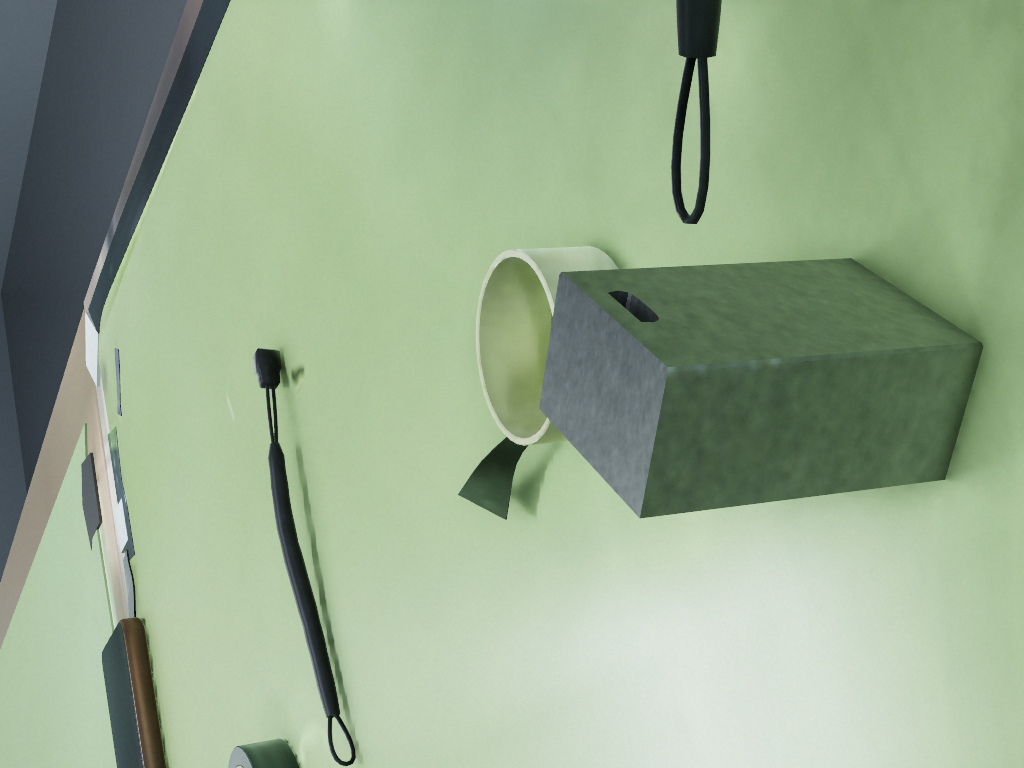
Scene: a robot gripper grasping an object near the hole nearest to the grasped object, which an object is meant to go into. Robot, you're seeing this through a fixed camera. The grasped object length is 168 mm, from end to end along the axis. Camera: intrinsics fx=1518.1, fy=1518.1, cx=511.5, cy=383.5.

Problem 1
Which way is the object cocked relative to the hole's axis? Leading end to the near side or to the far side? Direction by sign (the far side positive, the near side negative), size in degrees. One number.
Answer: 3

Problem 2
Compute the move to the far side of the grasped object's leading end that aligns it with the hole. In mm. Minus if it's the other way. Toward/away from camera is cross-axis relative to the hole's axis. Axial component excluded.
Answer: -3

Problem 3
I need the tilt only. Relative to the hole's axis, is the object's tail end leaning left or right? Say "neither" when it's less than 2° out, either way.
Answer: left

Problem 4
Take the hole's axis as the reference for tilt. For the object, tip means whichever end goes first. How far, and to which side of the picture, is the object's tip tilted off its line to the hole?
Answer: 6° to the right

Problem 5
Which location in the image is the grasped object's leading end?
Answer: x=687, y=224

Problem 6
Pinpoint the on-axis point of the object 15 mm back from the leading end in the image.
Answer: x=695, y=124

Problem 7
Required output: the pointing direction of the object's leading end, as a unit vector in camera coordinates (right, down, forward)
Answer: [-0.02, 0.89, 0.46]

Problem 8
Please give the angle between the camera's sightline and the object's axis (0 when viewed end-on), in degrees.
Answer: 69°

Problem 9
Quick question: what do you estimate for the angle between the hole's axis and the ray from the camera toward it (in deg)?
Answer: 68°

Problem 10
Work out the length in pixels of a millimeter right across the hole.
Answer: 6.8

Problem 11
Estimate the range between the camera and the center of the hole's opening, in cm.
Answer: 22.4 cm

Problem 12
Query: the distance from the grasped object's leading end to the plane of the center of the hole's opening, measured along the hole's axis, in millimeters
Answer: 13 mm

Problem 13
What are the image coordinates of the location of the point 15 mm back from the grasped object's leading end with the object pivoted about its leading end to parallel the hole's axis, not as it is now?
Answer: x=706, y=124

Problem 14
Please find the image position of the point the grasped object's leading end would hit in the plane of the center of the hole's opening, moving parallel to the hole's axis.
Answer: x=672, y=305
